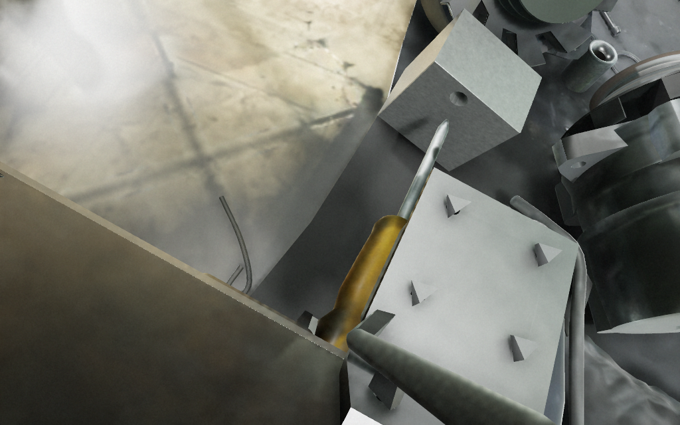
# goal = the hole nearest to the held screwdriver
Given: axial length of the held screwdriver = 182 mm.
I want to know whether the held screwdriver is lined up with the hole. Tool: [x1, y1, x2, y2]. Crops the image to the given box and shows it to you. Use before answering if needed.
[400, 80, 500, 180]
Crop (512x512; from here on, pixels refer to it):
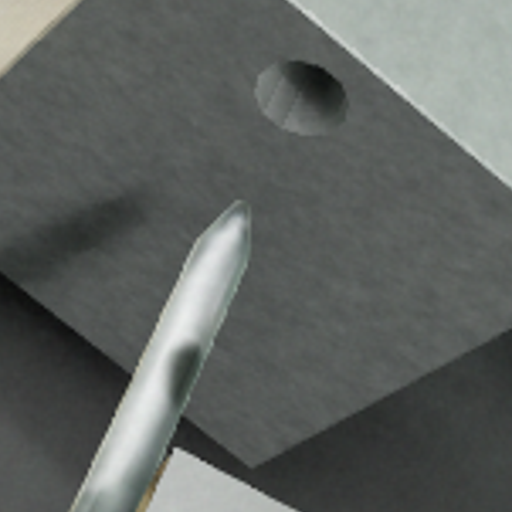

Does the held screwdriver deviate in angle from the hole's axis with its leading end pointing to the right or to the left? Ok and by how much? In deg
1° left

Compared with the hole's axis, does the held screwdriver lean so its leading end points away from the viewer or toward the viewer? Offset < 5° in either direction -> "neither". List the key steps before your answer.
If it were straight, the held screwdriver would be seen about 48° from end-on
It's seen about 39° from end-on
Its rear end leans 48 - 39 = 9° toward the viewer, so its leading end points away from the viewer
=> Away

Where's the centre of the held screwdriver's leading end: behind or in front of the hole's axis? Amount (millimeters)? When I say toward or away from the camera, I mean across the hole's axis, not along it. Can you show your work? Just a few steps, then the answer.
Leading end at (242, 207), hole at (301, 98)
Gap along the axis ≈ 16.8 mm
Pushed straight in, it lands at (291, 109)
Its miss has a component of 14.3 px away from the viewer
Scale that way ≈ 6.33 px/mm
Offset = 14.3 / 6.33 = 2.3 mm
=> 2.3 mm behind

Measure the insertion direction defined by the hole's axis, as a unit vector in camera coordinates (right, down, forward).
[0.45, -0.78, 0.43]

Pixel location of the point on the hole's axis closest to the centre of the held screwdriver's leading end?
(252, 196)
